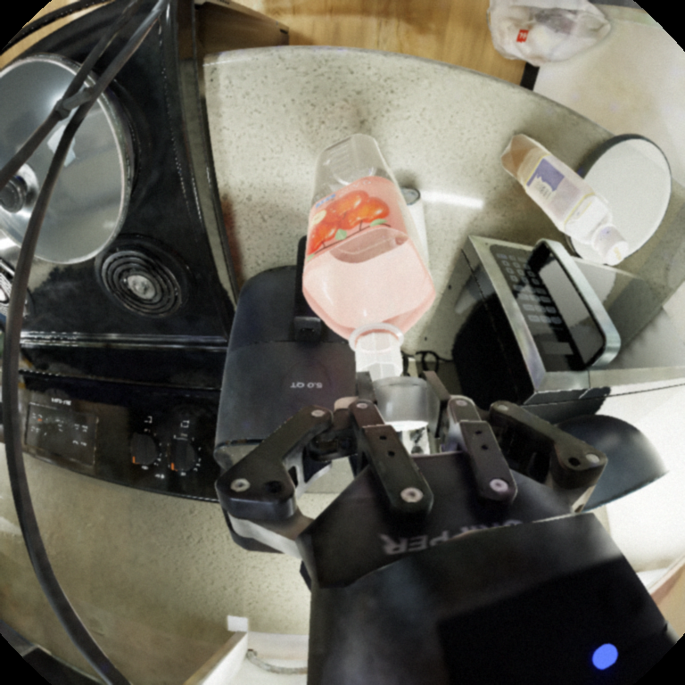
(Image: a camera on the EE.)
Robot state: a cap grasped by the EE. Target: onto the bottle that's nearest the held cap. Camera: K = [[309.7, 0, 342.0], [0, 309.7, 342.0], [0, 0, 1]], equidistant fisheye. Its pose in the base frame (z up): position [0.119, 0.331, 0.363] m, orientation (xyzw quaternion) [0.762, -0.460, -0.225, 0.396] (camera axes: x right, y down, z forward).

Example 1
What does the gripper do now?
Tilt the cap's tail end 2.9° right and 10.3° toward the camera, pivoting on its leading end. Shift the cap 9.1 mm left and 0.7 mm away from the camera. Then slide it straight on.
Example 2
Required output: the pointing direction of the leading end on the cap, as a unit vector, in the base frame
[0.17, 0.07, -0.98]
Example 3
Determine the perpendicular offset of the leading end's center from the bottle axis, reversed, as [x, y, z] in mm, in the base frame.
[-6.2, 6.7, 0.0]
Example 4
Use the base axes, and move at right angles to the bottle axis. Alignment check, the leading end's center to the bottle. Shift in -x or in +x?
-x
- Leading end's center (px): (397, 384)
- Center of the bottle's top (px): (379, 373)
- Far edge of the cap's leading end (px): (397, 392)
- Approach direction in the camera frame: [-0.02, -0.81, 0.59]
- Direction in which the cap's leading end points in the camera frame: [0.00, -0.90, 0.43]
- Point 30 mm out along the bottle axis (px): (384, 424)
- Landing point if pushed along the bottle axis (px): (395, 371)
